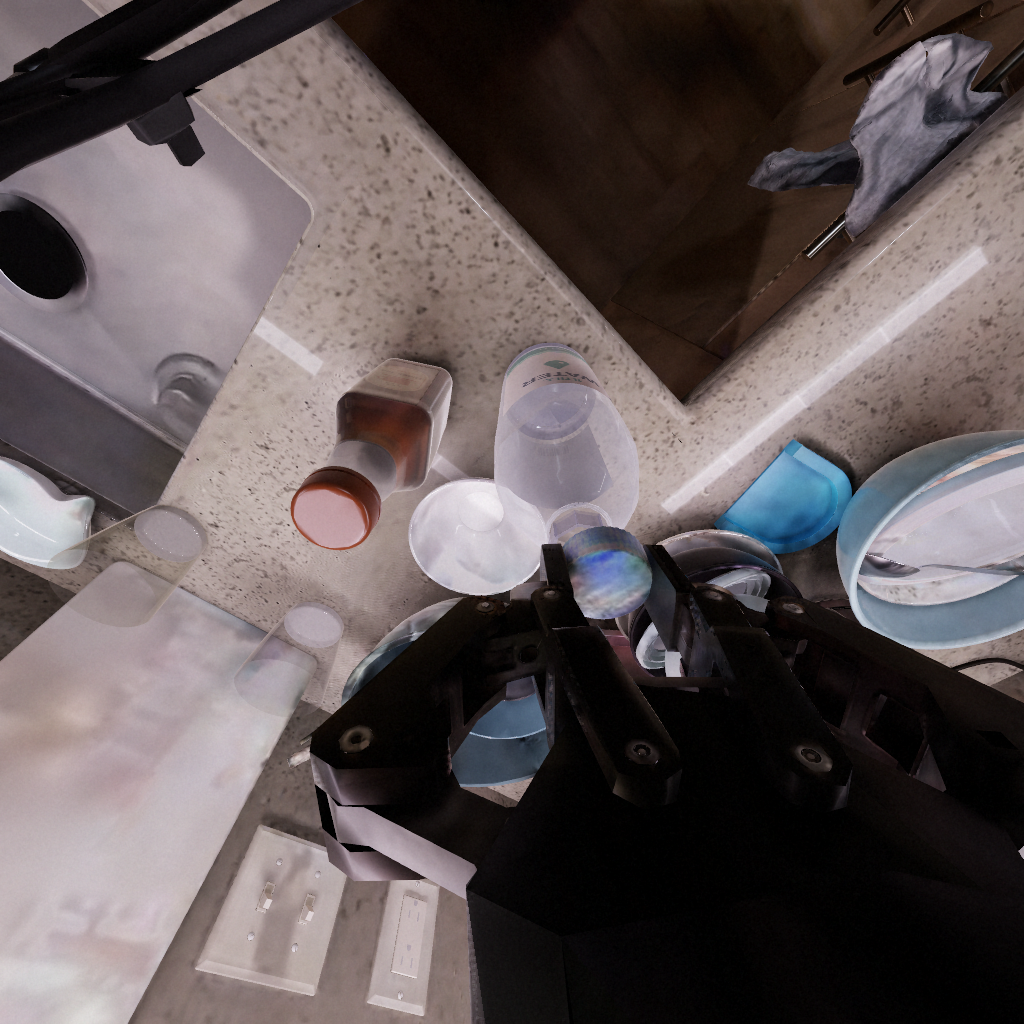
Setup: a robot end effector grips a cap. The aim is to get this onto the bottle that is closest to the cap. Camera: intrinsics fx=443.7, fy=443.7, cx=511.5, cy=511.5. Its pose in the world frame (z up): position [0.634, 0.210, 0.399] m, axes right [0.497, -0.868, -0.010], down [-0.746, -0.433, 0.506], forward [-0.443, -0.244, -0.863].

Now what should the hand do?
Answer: Shift the cap 6 mm left and 4 mm to the far side. Then slide it straight on.
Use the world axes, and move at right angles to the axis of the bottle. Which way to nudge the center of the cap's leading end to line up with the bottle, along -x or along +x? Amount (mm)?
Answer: -x, 7 mm
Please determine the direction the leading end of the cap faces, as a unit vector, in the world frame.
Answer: [0.02, 0.01, -1.00]
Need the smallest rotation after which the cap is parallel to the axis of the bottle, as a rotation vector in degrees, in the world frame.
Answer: [0, 1, 0]
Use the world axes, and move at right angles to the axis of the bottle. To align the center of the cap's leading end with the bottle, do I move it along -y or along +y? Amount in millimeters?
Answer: +y, 1 mm
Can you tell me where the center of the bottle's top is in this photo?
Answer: (583, 551)
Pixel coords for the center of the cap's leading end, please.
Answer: (600, 562)
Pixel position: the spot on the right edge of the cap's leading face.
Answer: (644, 552)
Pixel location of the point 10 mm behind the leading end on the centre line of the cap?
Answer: (604, 579)
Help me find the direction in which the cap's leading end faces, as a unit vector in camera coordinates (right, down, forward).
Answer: [0.01, -0.52, 0.85]
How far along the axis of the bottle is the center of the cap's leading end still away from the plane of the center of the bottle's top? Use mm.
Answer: 14 mm
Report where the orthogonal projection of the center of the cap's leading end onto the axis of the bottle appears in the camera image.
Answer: (587, 573)
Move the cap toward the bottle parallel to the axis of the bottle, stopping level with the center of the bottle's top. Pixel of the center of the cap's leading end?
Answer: (594, 541)
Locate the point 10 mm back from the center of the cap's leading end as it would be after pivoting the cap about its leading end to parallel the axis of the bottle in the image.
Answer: (604, 578)
